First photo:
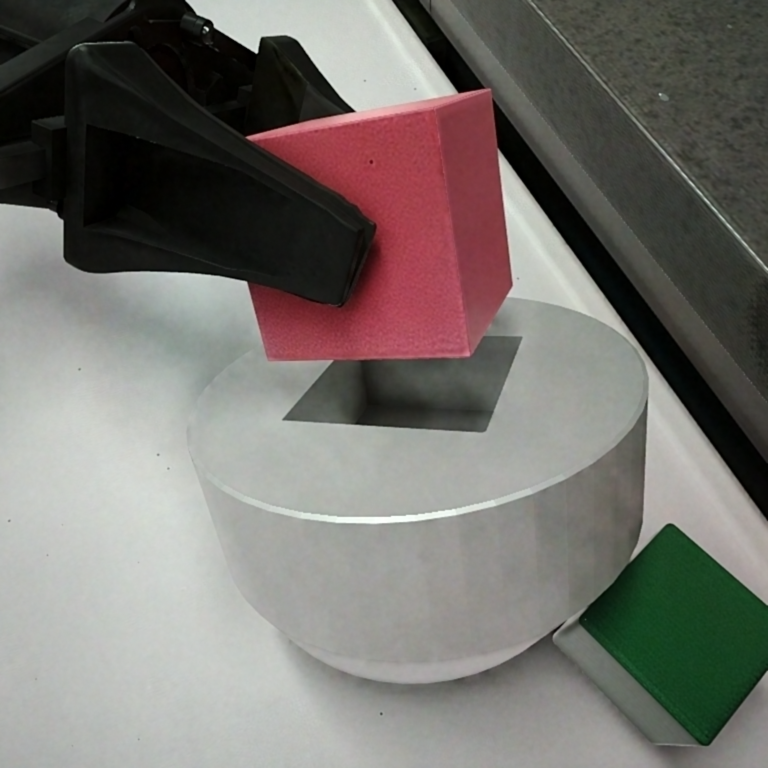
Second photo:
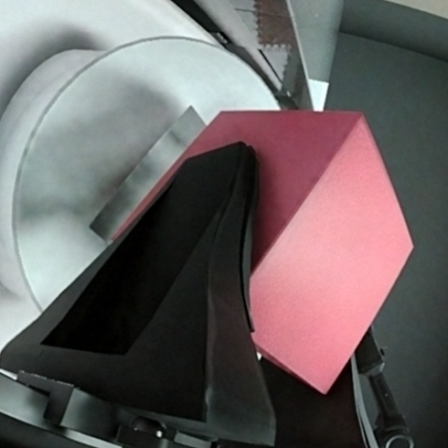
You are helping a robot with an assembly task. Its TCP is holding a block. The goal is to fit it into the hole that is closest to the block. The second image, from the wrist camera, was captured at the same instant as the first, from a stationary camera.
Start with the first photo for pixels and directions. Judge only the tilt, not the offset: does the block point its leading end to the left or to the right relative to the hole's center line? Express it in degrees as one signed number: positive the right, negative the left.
1
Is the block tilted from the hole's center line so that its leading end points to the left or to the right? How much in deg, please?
1° right
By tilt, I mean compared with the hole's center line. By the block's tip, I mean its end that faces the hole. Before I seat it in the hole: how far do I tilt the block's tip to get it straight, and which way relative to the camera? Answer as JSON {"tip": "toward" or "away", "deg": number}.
{"tip": "away", "deg": 4}
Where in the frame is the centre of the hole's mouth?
(409, 375)
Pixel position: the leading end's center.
(398, 321)
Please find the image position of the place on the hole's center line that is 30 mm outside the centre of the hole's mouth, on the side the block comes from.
(396, 287)
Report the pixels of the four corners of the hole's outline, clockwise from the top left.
(355, 334), (523, 336), (485, 433), (280, 420)
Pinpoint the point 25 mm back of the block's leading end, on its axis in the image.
(384, 241)
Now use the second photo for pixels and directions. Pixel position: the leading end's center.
(215, 223)
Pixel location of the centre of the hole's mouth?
(187, 211)
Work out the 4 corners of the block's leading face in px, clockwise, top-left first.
(220, 109), (293, 211), (213, 323), (109, 239)
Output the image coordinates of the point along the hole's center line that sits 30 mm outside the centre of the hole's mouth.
(236, 226)
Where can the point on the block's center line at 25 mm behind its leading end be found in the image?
(260, 238)
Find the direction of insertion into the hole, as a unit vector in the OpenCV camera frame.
[-0.68, -0.22, 0.70]
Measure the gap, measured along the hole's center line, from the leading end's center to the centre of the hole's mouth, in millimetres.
18.8
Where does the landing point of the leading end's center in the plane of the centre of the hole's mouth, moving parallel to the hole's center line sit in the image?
(186, 213)
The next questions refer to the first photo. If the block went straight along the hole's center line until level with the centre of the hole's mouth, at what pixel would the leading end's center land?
(406, 376)
